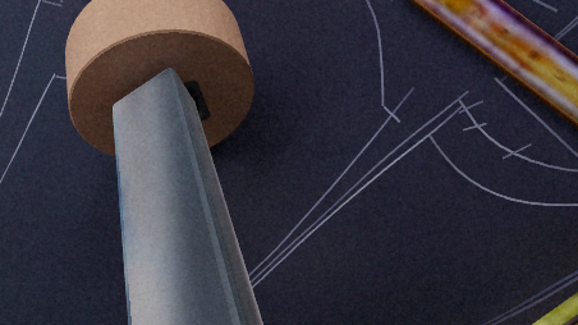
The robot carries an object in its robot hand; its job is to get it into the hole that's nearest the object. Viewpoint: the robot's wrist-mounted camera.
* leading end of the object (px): x=153, y=102
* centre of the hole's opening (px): x=165, y=114
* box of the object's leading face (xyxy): [111, 64, 193, 134]
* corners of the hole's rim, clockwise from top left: x=121, y=111, x=190, y=85, x=204, y=117, x=144, y=138
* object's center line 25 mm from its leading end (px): x=159, y=131
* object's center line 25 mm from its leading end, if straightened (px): x=160, y=139
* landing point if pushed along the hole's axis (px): x=151, y=86
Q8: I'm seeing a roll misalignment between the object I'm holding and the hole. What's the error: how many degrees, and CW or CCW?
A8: 8° CCW
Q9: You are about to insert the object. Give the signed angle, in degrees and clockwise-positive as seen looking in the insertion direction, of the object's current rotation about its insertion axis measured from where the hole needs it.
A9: -8°
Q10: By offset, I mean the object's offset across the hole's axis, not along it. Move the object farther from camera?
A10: Yes
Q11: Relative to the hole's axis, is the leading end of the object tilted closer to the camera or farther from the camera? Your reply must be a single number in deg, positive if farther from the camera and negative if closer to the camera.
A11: 15
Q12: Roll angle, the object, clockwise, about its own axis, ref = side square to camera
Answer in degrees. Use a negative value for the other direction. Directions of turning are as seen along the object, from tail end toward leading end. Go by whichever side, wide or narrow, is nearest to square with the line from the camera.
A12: -25
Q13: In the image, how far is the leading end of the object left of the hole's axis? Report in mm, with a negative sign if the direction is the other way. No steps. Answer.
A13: 5.7
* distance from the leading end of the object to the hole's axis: 26.9 mm
